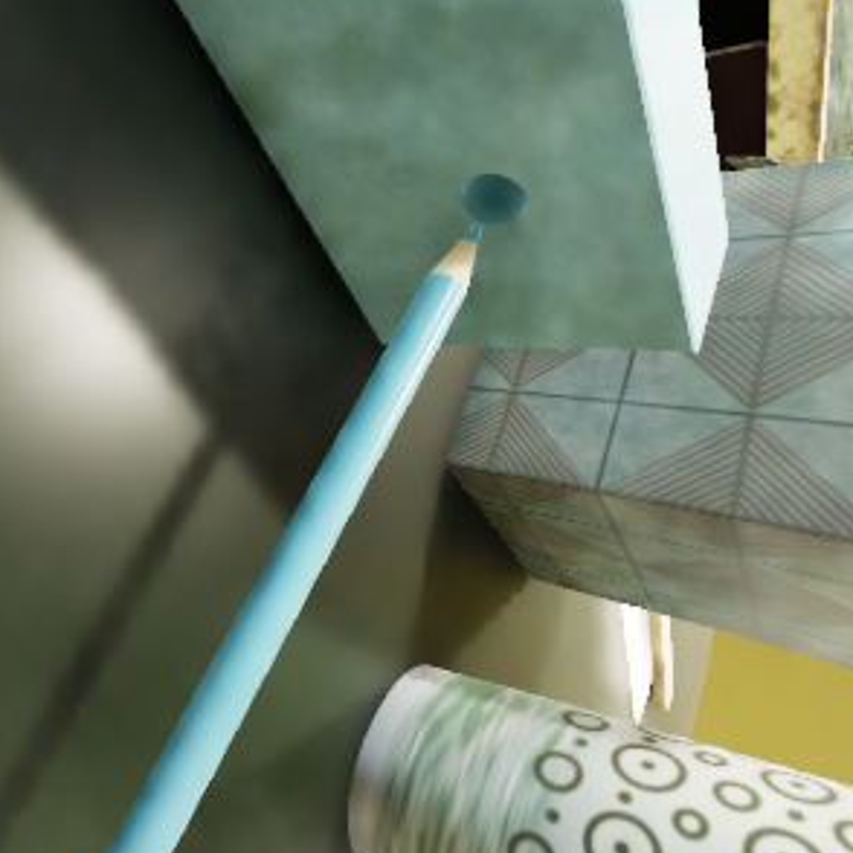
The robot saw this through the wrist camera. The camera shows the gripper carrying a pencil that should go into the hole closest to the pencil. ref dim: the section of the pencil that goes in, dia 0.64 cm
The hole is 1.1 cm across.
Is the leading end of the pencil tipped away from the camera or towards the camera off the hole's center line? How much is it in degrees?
Towards, 5 degrees
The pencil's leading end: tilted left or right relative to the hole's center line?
Right
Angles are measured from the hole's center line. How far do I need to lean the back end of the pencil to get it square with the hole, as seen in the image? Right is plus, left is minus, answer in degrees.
2°
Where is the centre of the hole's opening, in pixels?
[493, 199]
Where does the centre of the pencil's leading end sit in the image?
[479, 223]
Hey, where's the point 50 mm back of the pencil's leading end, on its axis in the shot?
[346, 469]
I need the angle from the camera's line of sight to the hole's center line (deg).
44 degrees
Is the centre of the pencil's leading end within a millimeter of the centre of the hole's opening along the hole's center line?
No
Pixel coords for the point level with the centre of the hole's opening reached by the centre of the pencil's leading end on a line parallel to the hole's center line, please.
[490, 200]
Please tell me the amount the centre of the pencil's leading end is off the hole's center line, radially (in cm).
0.0 cm
